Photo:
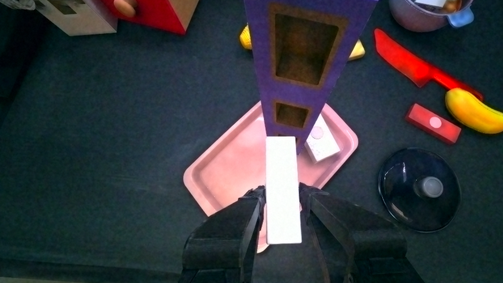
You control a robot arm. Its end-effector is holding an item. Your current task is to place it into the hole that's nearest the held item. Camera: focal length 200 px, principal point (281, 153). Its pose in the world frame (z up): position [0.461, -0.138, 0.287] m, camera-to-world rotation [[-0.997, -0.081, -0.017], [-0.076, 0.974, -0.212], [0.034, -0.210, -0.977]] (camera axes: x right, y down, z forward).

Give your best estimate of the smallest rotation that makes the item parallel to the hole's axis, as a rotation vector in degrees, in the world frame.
[-9, 1, -15]

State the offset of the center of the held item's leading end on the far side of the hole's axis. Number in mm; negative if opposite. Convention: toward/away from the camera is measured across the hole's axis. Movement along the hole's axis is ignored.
+2.3

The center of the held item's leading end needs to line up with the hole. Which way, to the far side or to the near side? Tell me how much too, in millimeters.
2.3 mm to the near side

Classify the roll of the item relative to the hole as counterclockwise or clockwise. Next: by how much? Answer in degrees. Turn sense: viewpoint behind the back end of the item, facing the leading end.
1° clockwise

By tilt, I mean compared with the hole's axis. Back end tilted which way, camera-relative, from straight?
Toward the camera.

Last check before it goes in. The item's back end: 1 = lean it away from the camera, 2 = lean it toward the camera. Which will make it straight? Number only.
1

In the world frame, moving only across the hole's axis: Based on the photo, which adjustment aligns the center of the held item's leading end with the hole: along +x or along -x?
-x

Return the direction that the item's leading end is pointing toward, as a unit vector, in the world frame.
[0.10, -0.98, -0.15]

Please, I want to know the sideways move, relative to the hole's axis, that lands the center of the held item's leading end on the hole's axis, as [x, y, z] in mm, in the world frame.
[-3.1, 0.5, 2.2]
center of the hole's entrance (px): (290, 116)
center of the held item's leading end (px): (279, 145)
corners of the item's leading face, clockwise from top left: (265, 136), (295, 135), (290, 153), (266, 154)
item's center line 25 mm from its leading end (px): (280, 176)
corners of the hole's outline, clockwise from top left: (275, 102), (309, 109), (302, 128), (276, 122)
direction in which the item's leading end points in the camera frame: [-0.03, -0.94, 0.35]
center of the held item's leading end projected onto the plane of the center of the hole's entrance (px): (286, 116)
